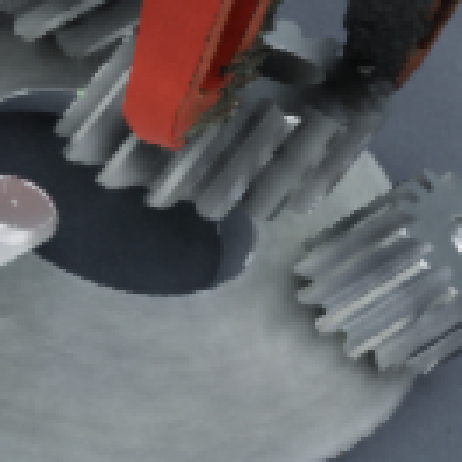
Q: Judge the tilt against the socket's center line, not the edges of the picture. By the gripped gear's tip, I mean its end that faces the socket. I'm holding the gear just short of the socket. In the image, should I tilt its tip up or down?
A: Up
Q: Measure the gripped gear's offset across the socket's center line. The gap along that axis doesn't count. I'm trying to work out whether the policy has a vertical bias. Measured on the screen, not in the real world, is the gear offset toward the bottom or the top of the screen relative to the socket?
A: Bottom
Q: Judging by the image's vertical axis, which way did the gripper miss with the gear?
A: Down
